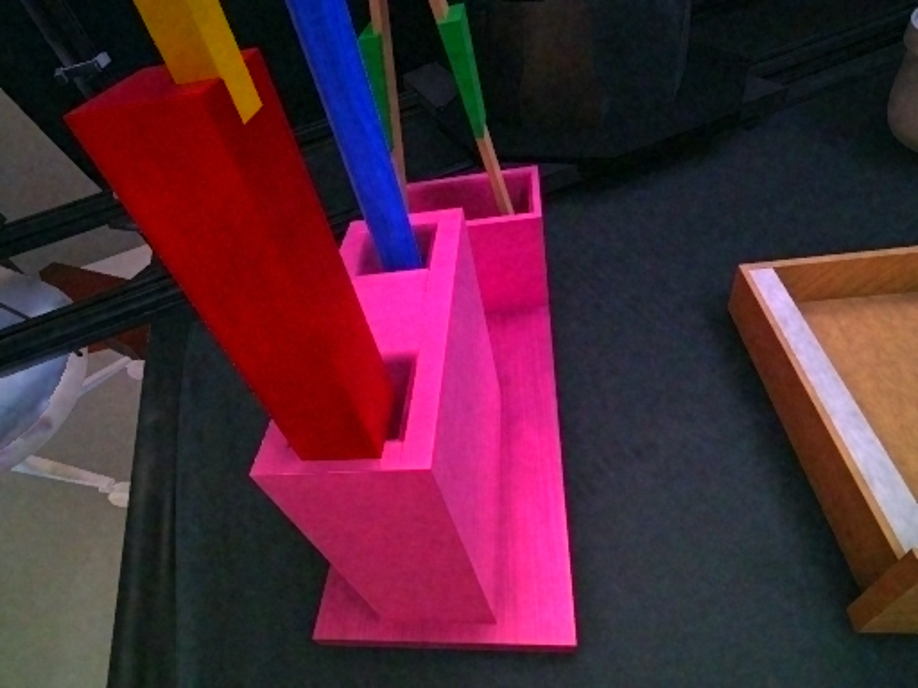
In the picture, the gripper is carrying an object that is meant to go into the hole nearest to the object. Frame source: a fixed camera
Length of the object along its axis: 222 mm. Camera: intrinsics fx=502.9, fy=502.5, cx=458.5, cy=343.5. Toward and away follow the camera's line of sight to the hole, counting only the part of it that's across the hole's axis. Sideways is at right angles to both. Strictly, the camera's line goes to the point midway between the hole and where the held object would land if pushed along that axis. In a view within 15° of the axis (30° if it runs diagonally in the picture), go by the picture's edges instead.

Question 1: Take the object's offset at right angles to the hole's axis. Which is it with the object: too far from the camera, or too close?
Too close to the camera, 7.2 mm.
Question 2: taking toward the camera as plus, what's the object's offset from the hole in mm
+7.2 mm
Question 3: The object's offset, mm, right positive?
-3.7 mm
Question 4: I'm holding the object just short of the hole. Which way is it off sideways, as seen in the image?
Left.
